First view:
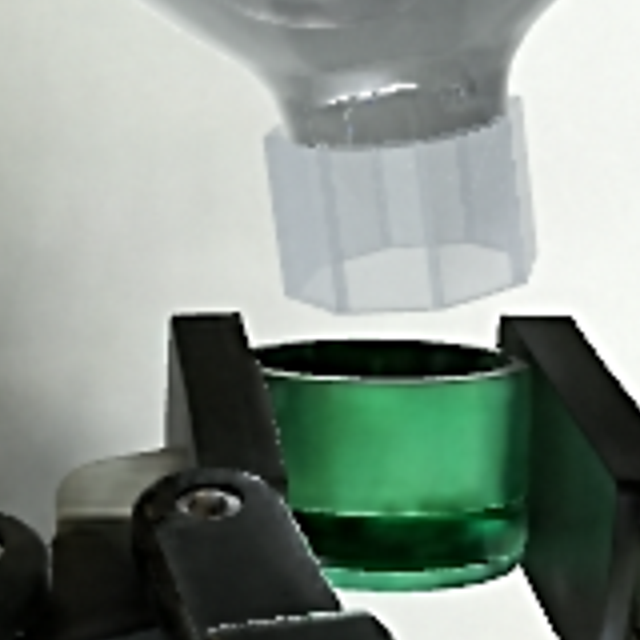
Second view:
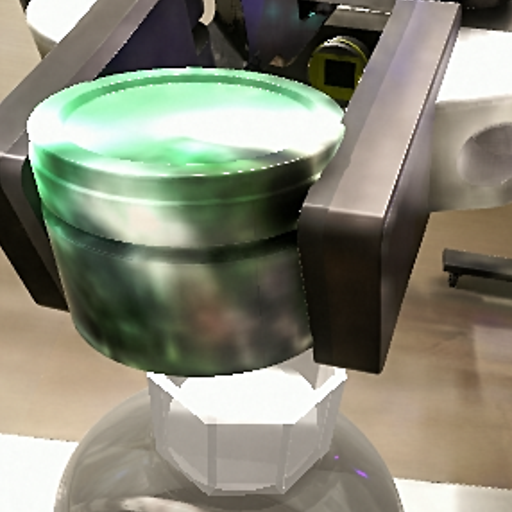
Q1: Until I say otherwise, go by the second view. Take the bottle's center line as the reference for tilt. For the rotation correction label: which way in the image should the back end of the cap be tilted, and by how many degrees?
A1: Right, 5°
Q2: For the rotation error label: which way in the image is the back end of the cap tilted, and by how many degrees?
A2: Left, 5°
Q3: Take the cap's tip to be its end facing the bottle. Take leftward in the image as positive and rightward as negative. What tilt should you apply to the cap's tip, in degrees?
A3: 5°
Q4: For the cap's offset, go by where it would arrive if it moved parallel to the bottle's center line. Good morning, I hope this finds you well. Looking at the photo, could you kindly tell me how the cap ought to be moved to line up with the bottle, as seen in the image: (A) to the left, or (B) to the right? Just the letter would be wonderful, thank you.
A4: B
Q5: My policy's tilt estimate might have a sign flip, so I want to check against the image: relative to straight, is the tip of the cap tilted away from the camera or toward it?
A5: The tip is tilted toward the camera.
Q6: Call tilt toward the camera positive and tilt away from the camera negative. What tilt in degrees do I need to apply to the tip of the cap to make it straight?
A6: -12°
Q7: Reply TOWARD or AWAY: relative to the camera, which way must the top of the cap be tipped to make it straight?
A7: TOWARD
